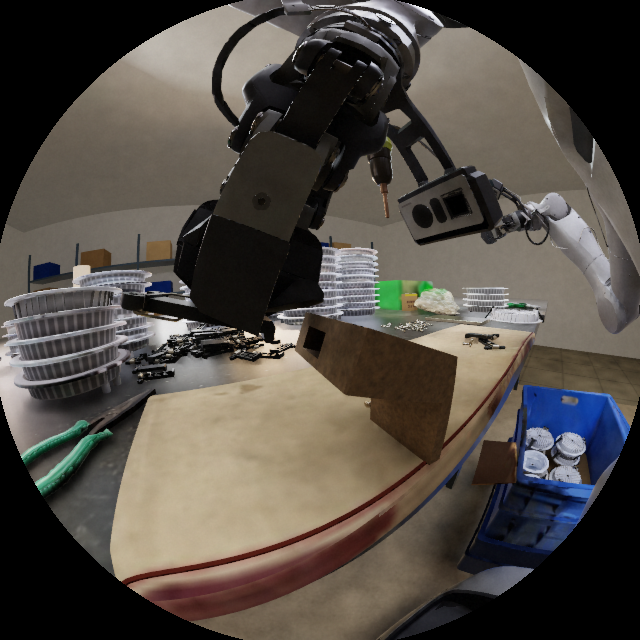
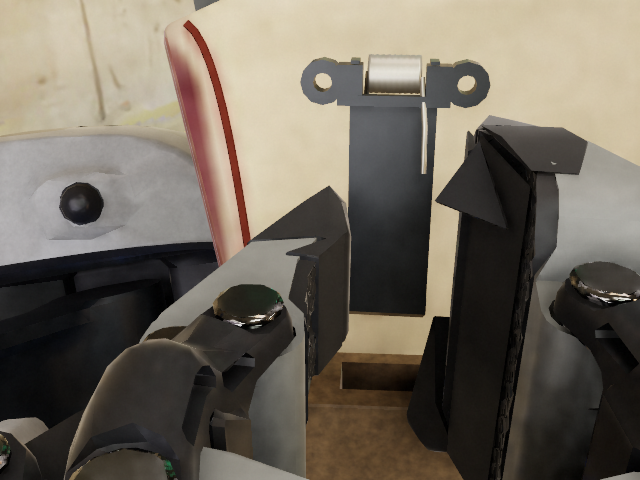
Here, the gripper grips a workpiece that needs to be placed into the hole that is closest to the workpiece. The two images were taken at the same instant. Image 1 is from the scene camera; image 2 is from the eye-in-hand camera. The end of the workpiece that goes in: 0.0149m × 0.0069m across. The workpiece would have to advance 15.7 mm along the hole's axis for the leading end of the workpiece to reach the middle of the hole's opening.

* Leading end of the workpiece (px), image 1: (271, 329)
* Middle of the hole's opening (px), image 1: (313, 340)
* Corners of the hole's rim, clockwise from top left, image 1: (309, 325), (325, 332), (317, 359), (302, 347)
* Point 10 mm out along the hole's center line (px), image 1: (287, 334)
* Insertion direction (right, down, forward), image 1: [0.89, 0.27, 0.38]
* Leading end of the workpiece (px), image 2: (385, 311)
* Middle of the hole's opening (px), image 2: (382, 376)
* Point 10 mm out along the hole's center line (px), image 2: (383, 335)
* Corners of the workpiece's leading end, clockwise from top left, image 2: (348, 302), (423, 305), (424, 321), (346, 317)
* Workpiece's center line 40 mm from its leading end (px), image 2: (393, 105)
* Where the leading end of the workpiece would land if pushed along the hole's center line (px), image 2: (383, 377)
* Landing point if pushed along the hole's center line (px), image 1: (313, 340)

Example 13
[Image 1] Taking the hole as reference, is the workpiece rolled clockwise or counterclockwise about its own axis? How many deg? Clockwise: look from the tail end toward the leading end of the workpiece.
Clockwise, 1.3°

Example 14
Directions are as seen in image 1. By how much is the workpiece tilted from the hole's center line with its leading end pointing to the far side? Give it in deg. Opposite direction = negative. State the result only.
-1.2

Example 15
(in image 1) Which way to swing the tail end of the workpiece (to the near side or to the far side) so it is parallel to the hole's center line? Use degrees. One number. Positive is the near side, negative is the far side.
1.2

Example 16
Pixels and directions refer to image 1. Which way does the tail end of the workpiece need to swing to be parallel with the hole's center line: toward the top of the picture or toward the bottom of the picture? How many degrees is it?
Up, 5.2°

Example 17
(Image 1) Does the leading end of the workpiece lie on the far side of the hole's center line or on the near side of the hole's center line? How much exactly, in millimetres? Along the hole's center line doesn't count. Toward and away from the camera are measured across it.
0 mm

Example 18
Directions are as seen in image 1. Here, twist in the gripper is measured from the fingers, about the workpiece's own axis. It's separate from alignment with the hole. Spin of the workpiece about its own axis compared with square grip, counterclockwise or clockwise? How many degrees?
Clockwise, 1.3°
